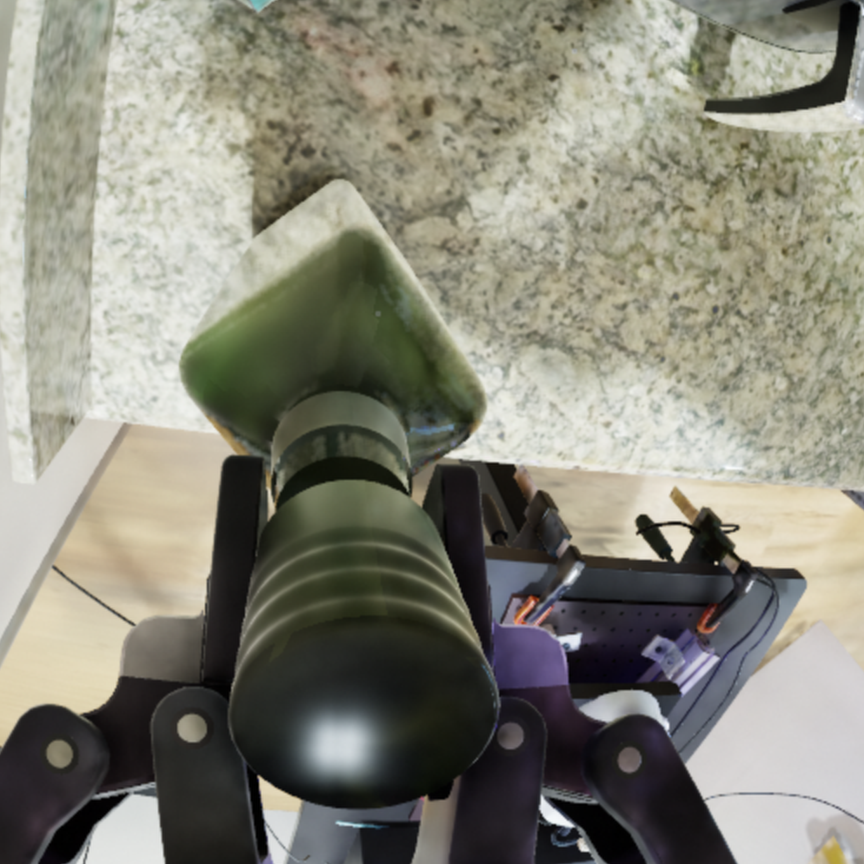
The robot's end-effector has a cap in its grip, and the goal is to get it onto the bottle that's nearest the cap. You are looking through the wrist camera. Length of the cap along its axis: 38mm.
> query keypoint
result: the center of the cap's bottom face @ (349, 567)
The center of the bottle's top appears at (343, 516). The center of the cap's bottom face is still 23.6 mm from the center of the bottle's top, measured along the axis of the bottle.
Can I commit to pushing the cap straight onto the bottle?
No. Swing the cap's rear end 9 degrees away from the camera, pivoting on its leading end. Shift the cap 5.9 mm away from the camera. Then guide it straight on.

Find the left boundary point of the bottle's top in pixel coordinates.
(274, 520)

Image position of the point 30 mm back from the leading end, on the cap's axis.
(361, 686)

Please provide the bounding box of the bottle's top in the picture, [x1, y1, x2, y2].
[274, 455, 413, 570]

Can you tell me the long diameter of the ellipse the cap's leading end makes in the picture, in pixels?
188 px

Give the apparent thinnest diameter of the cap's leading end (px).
162 px

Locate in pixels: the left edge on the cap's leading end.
(255, 572)

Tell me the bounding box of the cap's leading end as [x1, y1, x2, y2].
[255, 479, 443, 642]

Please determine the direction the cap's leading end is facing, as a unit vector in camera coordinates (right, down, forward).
[-0.08, -0.26, 0.96]

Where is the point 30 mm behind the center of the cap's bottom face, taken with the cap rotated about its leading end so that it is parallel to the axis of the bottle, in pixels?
(361, 712)

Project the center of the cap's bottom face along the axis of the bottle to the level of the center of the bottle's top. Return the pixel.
(344, 490)
